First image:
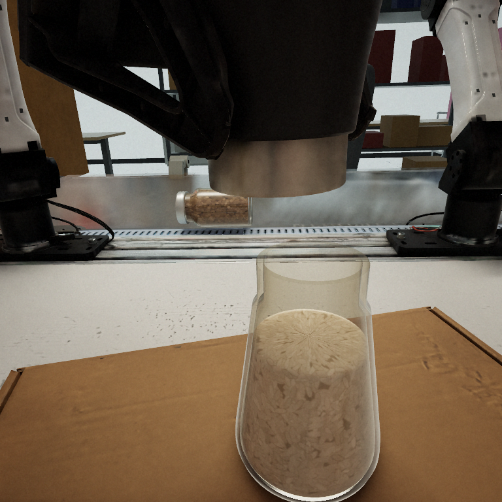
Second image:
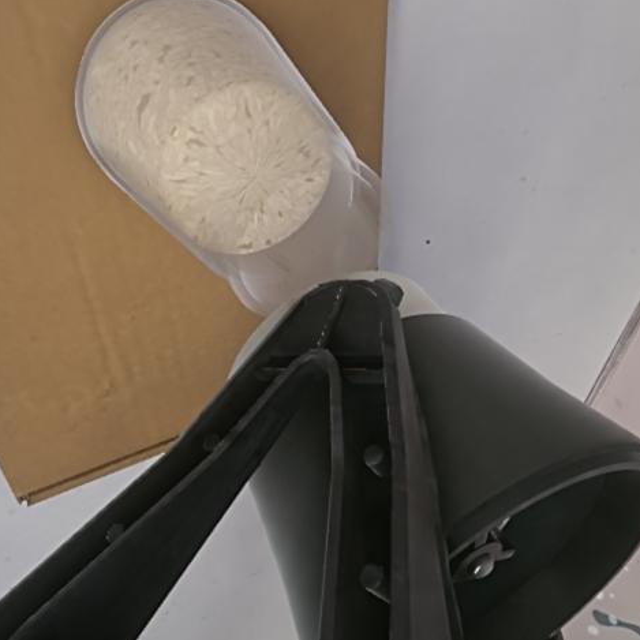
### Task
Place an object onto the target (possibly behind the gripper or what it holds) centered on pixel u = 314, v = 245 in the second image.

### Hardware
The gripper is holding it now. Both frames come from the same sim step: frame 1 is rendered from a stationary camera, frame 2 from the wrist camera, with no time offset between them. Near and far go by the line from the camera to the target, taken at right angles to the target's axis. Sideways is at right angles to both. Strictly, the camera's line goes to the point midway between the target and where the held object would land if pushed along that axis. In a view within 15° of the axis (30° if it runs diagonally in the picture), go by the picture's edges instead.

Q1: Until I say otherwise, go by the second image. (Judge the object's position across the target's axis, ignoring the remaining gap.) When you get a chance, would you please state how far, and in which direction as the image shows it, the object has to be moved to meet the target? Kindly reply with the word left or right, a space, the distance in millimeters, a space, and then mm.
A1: right 13 mm
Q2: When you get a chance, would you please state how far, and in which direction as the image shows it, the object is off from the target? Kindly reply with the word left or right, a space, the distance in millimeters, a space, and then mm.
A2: left 13 mm
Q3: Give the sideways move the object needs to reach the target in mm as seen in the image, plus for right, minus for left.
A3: +13 mm
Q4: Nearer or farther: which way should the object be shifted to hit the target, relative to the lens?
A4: Nearer
